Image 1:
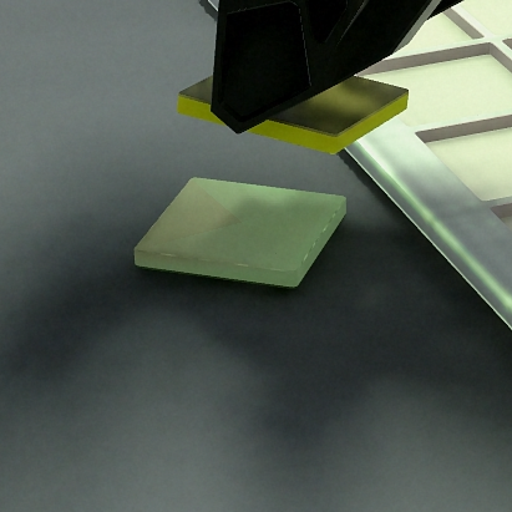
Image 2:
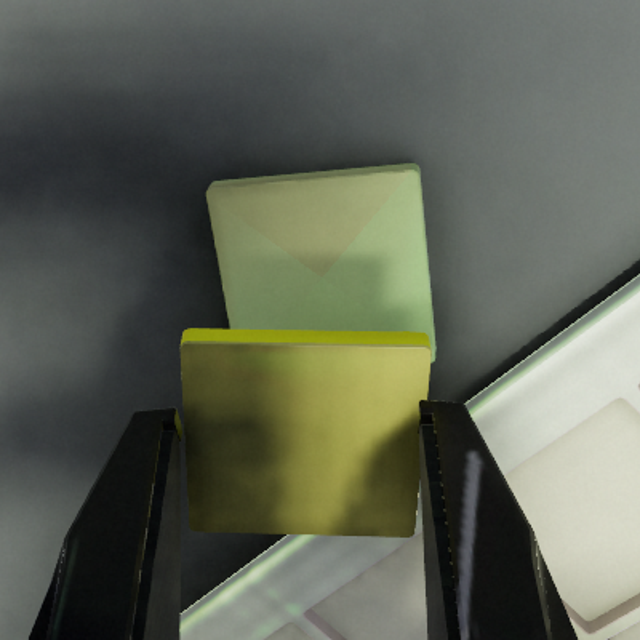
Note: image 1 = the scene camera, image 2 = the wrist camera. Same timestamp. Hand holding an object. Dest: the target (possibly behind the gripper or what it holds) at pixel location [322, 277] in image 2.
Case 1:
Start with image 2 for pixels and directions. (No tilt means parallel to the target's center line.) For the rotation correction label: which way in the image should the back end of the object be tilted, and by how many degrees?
Left, 8°
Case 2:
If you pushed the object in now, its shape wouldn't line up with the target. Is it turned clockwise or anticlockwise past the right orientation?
It's turned clockwise past it.
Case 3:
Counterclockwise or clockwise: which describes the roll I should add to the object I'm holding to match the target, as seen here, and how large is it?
Counterclockwise, 9°.
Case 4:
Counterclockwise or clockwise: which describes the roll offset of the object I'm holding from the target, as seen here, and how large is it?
Clockwise, 9°.
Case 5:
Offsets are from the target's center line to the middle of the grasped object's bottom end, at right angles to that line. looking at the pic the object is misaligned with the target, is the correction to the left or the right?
to the left
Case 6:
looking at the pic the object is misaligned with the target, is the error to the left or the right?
to the right
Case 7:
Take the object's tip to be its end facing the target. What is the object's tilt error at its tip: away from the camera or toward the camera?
The tip is off by 2° toward the camera.
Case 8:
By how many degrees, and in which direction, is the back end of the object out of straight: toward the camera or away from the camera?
2°, away from the camera
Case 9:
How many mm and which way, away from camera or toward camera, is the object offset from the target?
9.1 mm away from the camera.
